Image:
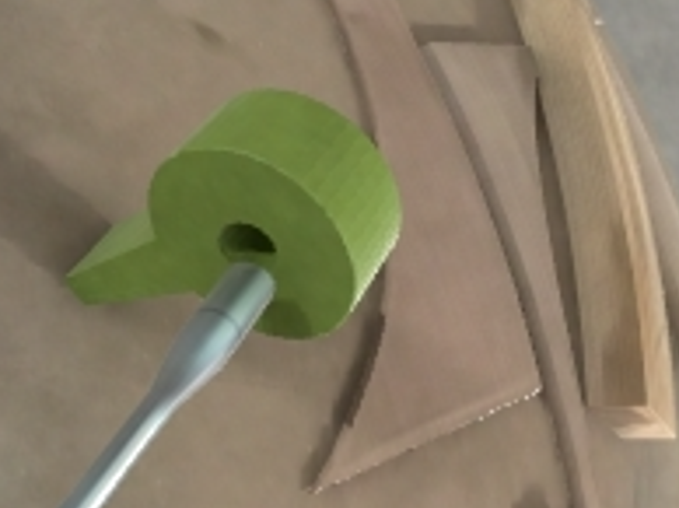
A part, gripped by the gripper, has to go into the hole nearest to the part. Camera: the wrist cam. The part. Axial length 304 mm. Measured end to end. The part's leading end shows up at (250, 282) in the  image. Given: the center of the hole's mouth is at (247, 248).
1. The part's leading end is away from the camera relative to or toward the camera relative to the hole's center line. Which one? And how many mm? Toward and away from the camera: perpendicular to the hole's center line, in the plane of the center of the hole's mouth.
Toward, 3.9 mm
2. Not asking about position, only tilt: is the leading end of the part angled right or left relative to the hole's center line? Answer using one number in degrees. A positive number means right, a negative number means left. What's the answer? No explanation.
0
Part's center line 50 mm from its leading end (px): (152, 408)
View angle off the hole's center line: 48 degrees
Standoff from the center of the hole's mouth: 12.2 mm
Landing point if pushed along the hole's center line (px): (271, 256)
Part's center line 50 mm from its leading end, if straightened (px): (150, 409)
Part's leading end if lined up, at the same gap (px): (226, 274)
